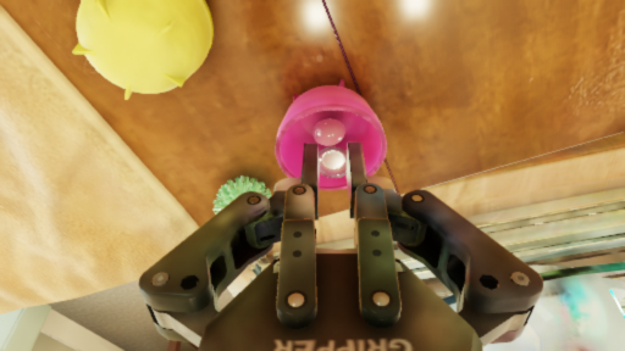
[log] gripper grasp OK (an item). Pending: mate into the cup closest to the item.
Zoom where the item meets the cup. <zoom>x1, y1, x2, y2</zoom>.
<zoom>240, 70, 440, 270</zoom>
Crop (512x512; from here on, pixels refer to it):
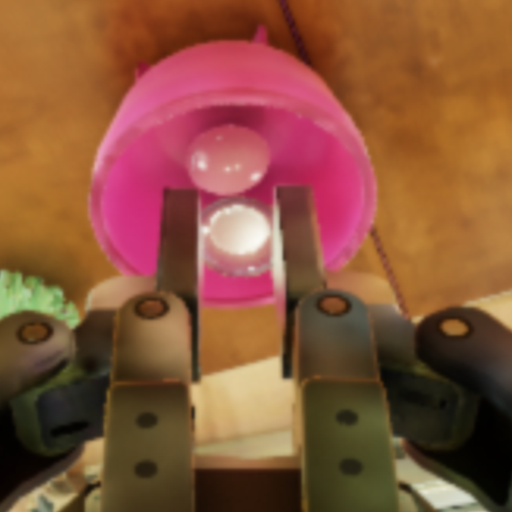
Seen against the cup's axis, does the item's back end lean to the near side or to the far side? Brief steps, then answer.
Leading end at (239, 230)
10 mm back along its center line: (240, 255)
If it were straight, that would be at (242, 264)
The difference has a component of 7.6 px to the near side
At about 3.61 px/mm, that's 7.6 / 3.61 = 2.1 mm
Its back end leans asin(2.1 / 10) = 12° that way, so its leading end points to the far side
So: near side
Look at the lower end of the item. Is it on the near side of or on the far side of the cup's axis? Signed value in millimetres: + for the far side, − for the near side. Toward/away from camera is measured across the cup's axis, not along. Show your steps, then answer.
Leading end at (239, 230), cup at (233, 213)
Gap along the axis ≈ 2.3 mm
Pushed straight in, it lands at (238, 223)
Its miss has a component of 10.6 px to the far side
Scale that way ≈ 3.6 px/mm
Offset = 10.6 / 3.6 = 2.9 mm
So: 2.9
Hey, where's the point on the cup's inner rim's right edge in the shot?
(365, 202)
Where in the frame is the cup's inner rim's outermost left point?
(102, 223)
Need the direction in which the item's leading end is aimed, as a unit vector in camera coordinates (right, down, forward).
[0.03, -0.53, 0.84]
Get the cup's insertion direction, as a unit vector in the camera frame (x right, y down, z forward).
[-0.02, -0.70, 0.72]
